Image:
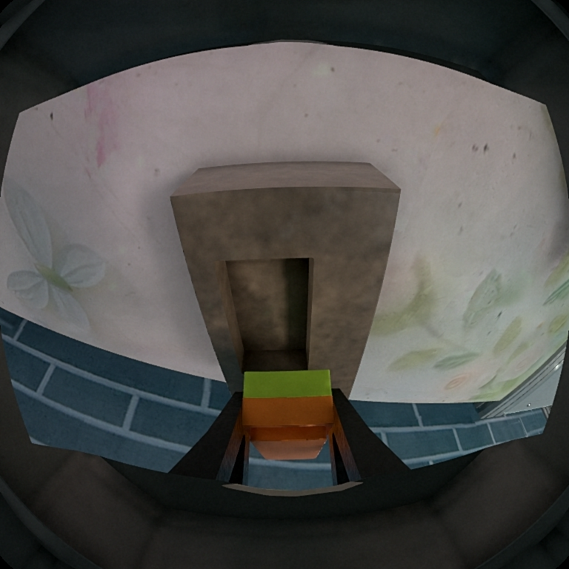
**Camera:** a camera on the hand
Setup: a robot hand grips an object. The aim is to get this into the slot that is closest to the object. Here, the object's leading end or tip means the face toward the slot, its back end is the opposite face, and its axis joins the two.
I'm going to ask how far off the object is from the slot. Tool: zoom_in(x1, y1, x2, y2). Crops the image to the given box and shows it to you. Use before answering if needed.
zoom_in(90, 200, 400, 510)
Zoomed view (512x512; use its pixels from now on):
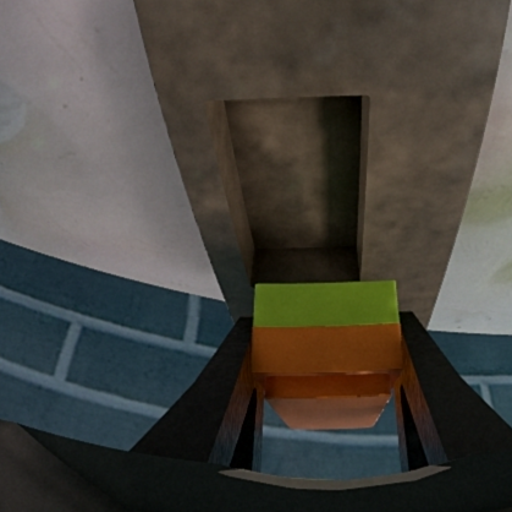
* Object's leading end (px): (328, 329)
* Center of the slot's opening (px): (296, 213)
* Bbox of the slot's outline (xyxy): [203, 94, 370, 287]
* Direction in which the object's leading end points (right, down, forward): [-0.01, -0.73, 0.69]
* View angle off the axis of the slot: 48°
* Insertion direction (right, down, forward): [-0.01, -0.63, 0.78]
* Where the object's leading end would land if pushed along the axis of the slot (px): (327, 294)
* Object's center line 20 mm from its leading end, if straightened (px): (329, 397)
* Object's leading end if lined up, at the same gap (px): (295, 254)

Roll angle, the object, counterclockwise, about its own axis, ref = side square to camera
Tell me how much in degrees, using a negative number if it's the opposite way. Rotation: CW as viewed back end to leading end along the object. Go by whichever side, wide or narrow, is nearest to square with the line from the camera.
+1

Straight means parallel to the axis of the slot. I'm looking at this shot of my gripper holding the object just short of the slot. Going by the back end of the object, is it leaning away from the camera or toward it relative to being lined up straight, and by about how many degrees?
Away from the camera, 8°

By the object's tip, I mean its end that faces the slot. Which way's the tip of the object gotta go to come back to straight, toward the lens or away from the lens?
Away

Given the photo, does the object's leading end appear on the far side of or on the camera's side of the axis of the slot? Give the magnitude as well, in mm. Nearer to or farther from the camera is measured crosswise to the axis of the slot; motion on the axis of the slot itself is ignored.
Far side, 36 mm

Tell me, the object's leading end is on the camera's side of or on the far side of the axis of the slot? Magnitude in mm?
Far side, 36 mm

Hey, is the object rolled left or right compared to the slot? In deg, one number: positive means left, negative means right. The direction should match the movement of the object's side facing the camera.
0
